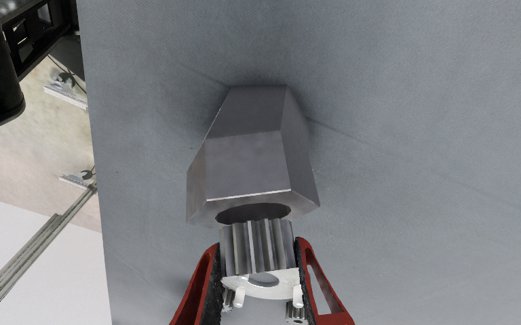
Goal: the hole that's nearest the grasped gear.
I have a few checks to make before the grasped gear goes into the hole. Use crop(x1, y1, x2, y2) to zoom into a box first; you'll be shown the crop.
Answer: crop(180, 170, 330, 320)
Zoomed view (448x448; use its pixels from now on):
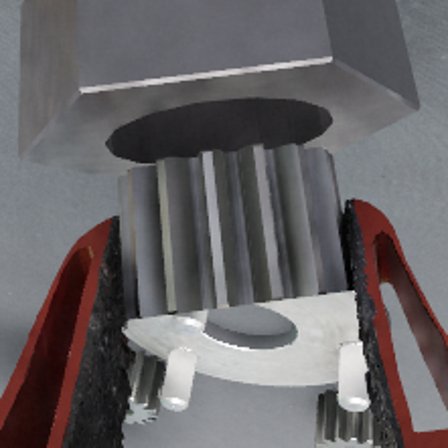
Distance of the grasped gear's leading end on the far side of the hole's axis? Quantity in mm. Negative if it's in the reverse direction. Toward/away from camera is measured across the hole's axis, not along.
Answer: 7
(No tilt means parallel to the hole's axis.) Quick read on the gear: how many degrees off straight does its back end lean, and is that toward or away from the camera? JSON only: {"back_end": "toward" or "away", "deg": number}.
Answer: {"back_end": "away", "deg": 4}
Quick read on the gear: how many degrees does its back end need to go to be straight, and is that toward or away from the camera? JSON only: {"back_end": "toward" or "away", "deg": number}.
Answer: {"back_end": "toward", "deg": 4}
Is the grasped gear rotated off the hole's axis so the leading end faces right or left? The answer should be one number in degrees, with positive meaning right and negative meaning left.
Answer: 0
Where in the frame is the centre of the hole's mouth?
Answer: (220, 135)
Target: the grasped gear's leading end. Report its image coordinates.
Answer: (225, 167)
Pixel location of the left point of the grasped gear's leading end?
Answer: (118, 180)
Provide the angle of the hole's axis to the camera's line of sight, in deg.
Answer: 74 degrees
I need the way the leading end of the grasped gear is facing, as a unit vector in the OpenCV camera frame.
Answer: [-0.12, -0.91, 0.39]
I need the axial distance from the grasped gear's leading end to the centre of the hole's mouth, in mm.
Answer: 5 mm
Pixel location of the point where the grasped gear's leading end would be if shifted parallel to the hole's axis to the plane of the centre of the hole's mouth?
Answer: (223, 144)
